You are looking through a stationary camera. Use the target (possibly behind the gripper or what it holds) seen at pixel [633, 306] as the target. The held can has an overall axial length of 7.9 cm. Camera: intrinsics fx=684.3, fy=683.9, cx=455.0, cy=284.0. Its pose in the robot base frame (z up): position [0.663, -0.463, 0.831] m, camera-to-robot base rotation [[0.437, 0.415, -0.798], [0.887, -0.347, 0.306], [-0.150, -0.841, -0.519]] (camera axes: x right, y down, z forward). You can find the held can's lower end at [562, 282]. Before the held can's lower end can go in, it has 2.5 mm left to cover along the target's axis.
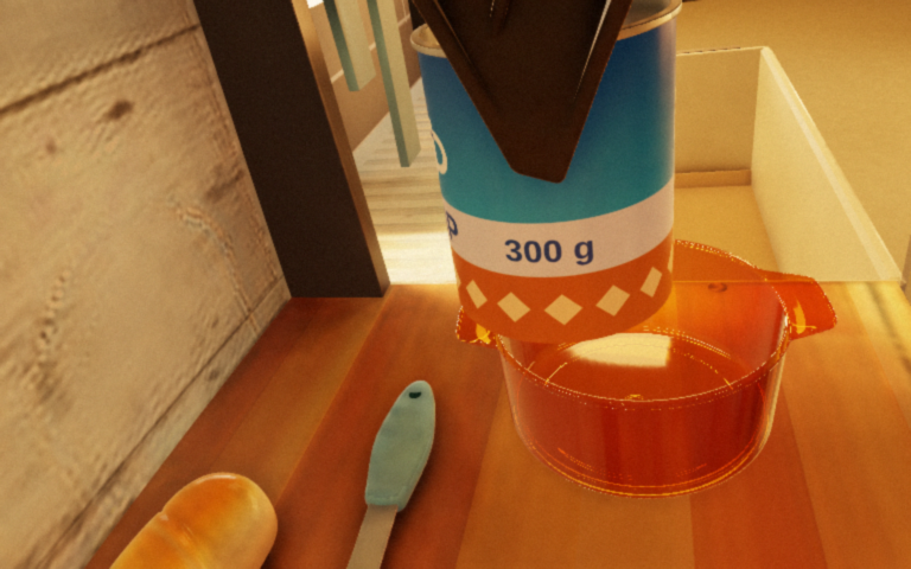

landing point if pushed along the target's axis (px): [563, 288]
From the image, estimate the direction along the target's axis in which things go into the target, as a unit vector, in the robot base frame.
[0.00, 0.00, -1.00]
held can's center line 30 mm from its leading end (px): [555, 193]
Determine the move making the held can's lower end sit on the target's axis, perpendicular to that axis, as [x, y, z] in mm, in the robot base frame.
[21.1, 10.5, 0.0]
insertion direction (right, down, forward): [0.15, 0.84, 0.52]
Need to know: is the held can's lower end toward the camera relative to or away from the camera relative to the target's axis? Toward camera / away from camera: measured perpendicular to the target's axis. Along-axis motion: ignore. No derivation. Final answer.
away
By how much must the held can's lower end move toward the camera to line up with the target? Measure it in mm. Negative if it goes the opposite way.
11.4
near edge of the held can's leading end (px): [560, 344]
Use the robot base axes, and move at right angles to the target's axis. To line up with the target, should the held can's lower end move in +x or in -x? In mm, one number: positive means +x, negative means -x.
21.1
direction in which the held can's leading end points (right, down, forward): [0.15, 0.85, 0.50]
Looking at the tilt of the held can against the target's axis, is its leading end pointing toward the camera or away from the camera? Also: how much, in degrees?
toward, 1°
